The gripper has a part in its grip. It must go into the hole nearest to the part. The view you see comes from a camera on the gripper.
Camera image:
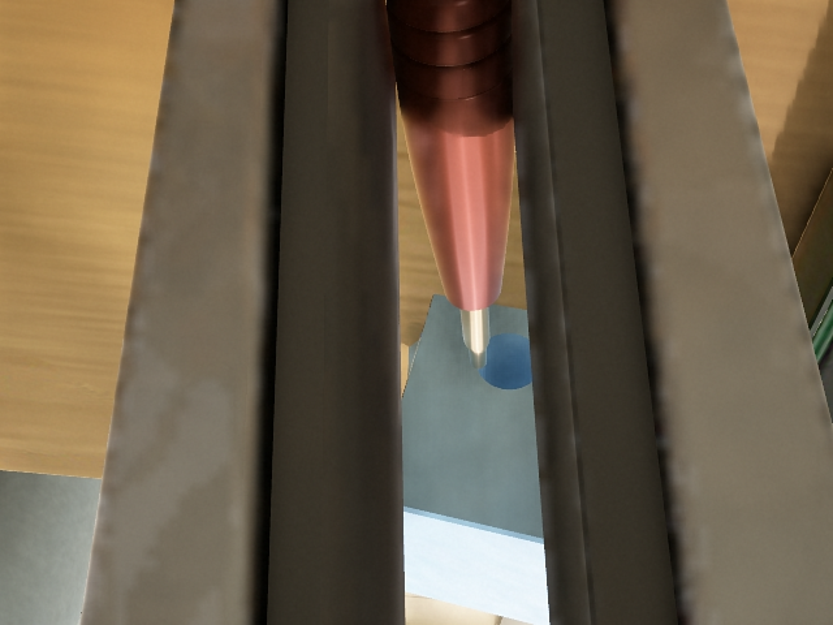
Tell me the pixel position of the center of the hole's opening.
(508, 360)
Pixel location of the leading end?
(479, 369)
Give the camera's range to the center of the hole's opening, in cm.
11.2 cm
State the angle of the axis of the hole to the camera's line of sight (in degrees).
30°
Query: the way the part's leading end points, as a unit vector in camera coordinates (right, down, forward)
[0.10, 0.54, 0.83]
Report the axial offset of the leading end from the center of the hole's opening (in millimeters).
2 mm
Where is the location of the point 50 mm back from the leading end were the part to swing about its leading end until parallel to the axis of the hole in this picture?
(471, 75)
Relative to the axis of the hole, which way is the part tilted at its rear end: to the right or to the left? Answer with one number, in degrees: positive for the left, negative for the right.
1
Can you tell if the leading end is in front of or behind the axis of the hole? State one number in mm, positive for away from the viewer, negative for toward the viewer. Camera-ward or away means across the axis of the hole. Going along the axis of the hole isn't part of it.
-2
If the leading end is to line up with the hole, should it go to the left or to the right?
right
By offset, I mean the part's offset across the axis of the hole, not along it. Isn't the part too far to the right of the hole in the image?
No
